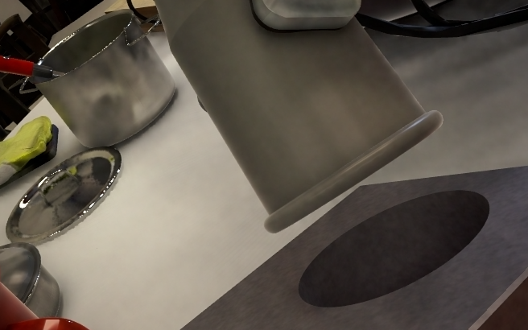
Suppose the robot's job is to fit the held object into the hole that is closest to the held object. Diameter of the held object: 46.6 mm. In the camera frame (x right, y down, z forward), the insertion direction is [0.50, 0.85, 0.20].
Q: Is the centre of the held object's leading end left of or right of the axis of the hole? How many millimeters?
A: 0.5 mm right
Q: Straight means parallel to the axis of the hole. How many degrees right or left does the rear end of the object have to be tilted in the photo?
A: 4.9° right.
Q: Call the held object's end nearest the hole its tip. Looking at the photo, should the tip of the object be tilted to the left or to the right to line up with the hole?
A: To the left.
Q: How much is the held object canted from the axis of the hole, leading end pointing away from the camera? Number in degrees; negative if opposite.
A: -13.8
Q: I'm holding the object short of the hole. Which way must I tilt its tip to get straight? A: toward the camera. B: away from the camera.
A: B
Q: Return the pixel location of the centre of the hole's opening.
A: (388, 244)
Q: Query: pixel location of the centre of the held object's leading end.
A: (356, 181)
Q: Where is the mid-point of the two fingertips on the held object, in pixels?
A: (271, 77)
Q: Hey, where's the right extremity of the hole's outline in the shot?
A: (484, 196)
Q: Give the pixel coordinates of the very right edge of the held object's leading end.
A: (445, 124)
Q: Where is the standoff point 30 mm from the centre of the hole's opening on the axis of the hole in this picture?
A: (327, 133)
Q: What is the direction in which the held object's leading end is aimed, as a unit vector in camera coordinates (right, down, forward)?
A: [0.54, 0.84, -0.05]
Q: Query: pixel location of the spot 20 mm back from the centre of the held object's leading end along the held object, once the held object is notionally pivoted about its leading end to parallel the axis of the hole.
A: (315, 105)
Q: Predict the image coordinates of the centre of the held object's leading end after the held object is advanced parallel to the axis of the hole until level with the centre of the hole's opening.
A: (390, 243)
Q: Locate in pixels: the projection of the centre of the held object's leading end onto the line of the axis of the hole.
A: (355, 183)
